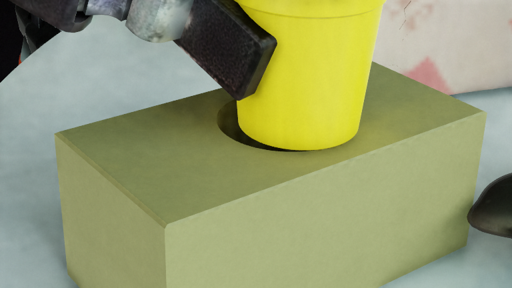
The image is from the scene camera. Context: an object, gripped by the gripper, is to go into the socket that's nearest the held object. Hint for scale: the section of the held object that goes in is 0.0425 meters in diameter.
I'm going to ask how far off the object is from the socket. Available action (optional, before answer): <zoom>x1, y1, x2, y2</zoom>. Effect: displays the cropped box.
<zoom>150, 0, 420, 270</zoom>
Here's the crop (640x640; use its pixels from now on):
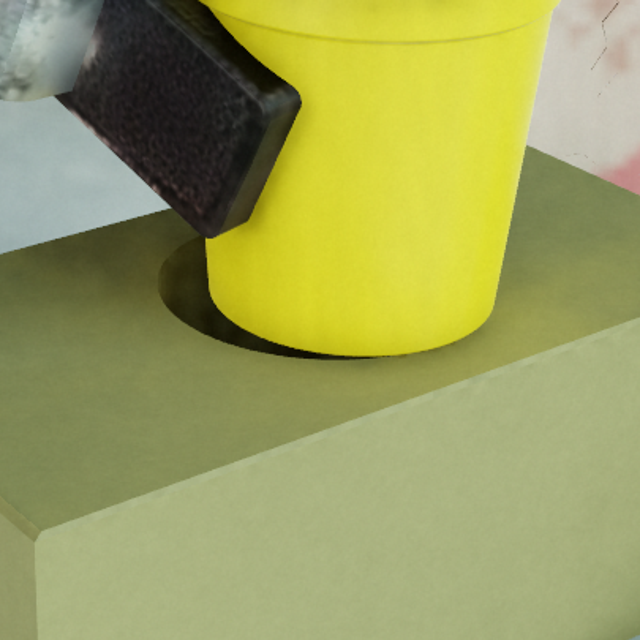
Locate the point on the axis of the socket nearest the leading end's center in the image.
(323, 278)
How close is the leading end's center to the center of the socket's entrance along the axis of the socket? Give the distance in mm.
0.5 mm
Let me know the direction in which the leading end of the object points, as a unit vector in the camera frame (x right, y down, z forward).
[-0.03, 0.89, 0.46]
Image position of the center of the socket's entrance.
(323, 282)
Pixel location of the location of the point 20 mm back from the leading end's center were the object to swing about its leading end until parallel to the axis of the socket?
(358, 146)
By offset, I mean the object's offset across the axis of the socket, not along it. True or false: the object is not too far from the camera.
True
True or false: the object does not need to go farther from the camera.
False
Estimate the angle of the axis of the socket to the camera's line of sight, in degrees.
65
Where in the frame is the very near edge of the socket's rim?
(319, 359)
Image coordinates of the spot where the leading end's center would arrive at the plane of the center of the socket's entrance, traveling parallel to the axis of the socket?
(351, 294)
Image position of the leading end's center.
(351, 291)
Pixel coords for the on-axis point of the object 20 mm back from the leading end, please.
(360, 146)
